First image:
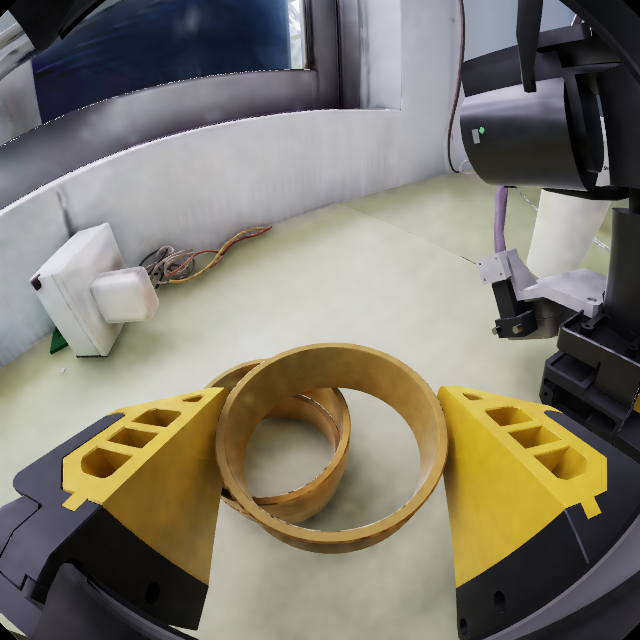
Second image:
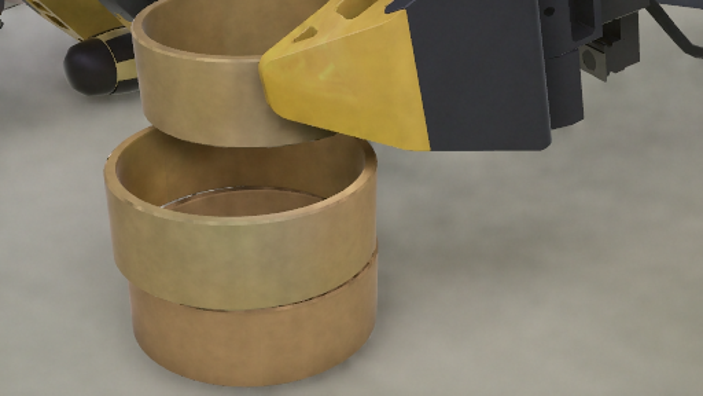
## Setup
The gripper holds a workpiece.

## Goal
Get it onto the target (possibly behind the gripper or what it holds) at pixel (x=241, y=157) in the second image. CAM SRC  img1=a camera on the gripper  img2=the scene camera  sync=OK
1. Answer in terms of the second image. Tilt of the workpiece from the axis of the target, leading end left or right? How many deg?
Right, 3 deg
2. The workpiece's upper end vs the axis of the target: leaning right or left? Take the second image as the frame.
Left
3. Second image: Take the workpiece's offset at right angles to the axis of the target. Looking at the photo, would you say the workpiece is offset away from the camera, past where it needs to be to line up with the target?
Yes
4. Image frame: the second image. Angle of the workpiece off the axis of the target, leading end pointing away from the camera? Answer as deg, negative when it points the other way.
1
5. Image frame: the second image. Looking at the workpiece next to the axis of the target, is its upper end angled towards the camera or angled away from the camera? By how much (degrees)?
Towards, 1 deg
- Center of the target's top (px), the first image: x=263, y=421
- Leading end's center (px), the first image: x=332, y=457
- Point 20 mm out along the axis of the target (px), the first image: x=253, y=393
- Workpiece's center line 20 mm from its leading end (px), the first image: x=331, y=429
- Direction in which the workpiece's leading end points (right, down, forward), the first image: [0.04, 0.77, 0.64]
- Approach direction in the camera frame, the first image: [0.04, 0.74, 0.67]
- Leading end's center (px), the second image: x=267, y=95
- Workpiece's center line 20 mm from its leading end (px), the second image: x=261, y=26
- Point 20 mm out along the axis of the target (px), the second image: x=238, y=83
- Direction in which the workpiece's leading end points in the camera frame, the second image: [0.03, 0.88, 0.48]
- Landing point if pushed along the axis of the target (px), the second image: x=267, y=110
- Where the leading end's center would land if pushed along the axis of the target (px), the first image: x=332, y=461
